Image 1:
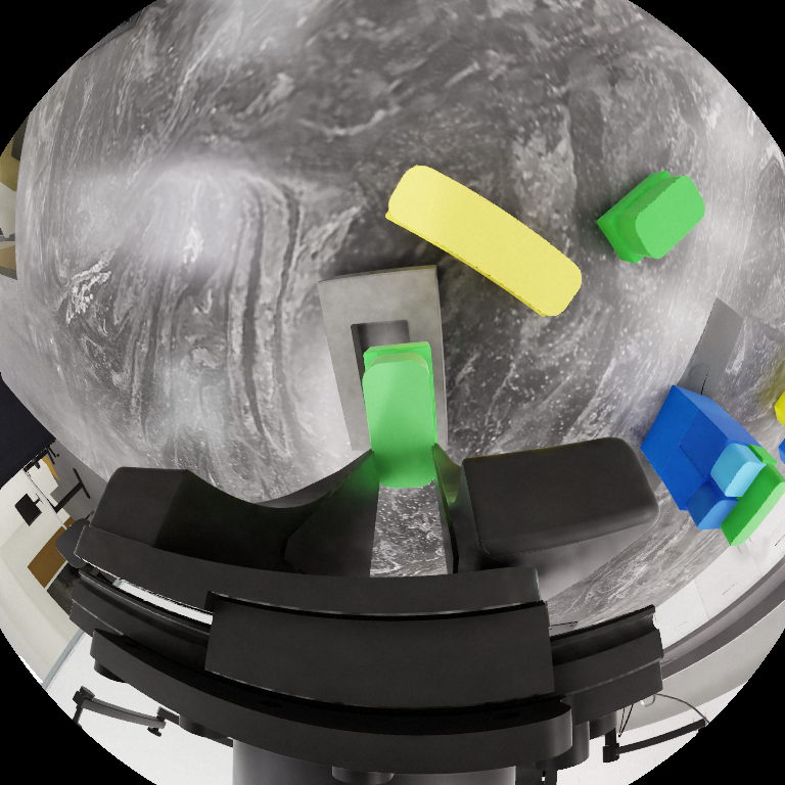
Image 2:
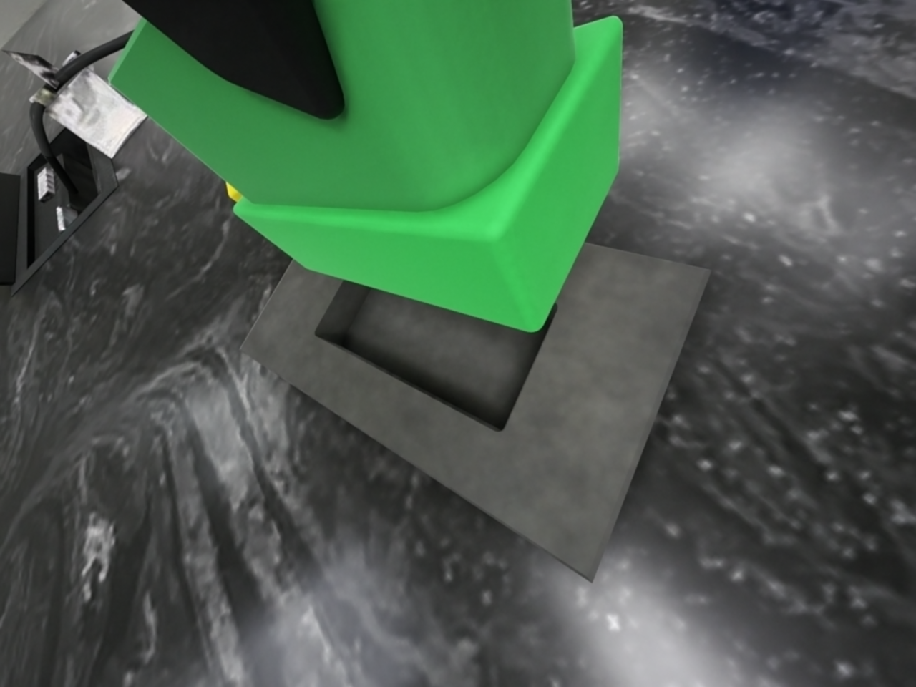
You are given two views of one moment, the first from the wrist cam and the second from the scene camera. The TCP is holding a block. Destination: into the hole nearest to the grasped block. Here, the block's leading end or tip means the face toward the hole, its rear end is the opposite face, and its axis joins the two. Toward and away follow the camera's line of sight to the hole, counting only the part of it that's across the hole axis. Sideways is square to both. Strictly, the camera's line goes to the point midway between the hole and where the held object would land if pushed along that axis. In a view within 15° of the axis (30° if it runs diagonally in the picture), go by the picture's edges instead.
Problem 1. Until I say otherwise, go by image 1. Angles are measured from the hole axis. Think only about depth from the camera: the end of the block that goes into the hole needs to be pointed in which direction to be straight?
Toward the camera
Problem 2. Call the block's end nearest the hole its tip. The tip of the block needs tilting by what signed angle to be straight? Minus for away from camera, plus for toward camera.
+12°
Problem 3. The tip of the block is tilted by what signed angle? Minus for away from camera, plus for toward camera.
-12°
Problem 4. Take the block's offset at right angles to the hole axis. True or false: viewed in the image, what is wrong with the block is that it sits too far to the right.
True
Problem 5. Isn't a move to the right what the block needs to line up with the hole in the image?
No
